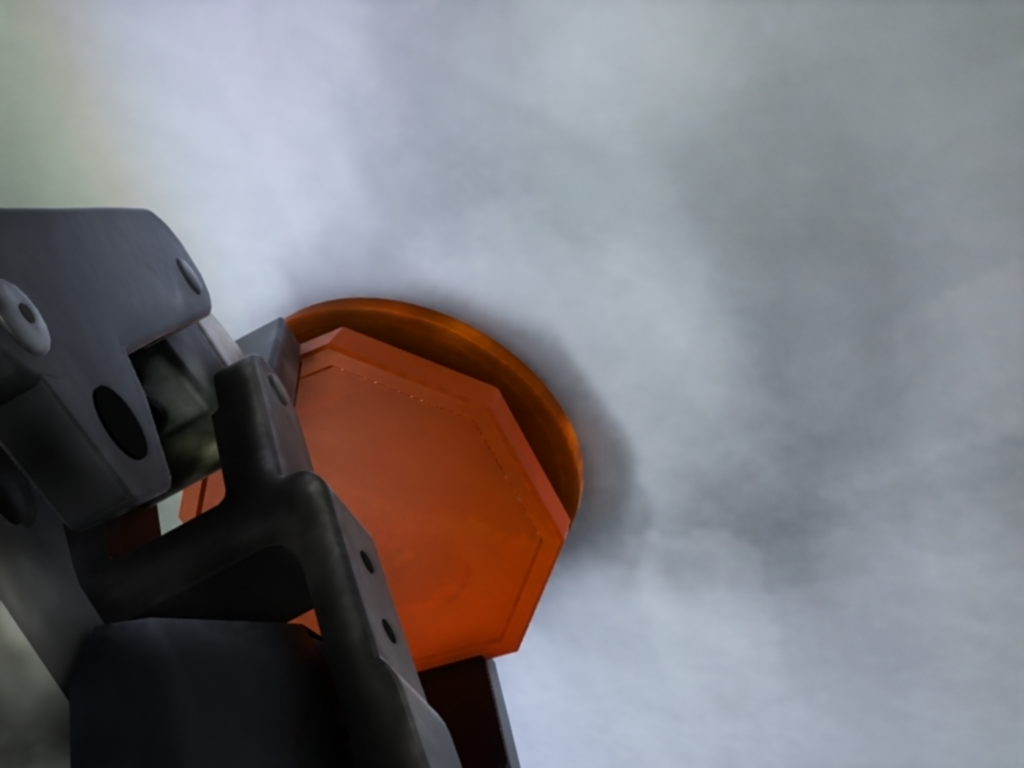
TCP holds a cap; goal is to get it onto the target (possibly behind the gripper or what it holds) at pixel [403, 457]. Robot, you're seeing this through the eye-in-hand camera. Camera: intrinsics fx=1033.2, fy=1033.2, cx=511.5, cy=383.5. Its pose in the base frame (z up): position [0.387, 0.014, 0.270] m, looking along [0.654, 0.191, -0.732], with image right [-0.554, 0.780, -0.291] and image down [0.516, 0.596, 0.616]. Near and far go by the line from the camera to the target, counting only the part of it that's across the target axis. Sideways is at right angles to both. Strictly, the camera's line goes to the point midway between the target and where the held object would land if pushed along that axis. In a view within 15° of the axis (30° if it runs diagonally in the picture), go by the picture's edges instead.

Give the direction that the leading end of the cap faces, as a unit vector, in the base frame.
[0.23, 0.06, -0.97]
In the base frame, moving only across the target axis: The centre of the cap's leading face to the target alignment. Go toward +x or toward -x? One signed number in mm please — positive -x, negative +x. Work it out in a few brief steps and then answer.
Move to the right ≈ 0.0 mm, along [-0.20, 0.98, 0.00]
Move further from the camera ≈ 0.3 mm, along [0.98, 0.20, 0.00]
x: 0.0 × -0.2 + 0.3 × 0.98 = 0.3 mm
Answer: -0.3
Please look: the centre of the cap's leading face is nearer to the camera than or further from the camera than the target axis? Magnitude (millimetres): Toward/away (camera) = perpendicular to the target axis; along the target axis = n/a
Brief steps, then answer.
Leading end at (376, 506), target at (403, 457)
Gap along the axis ≈ 13.3 mm
Pushed straight on, it lands at (404, 455)
Its miss has a component of 1.2 px nearer to the camera
Scale that way ≈ 3.57 px/mm
Offset = 1.2 / 3.57 = 0.3 mm
Answer: nearer, 0.3 mm
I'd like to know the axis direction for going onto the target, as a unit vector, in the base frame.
[0.00, 0.00, -1.00]
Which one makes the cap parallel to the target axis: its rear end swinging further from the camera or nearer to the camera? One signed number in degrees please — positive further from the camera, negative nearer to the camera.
+14
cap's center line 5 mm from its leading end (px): (367, 523)
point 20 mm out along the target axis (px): (360, 535)
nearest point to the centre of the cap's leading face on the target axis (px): (375, 507)
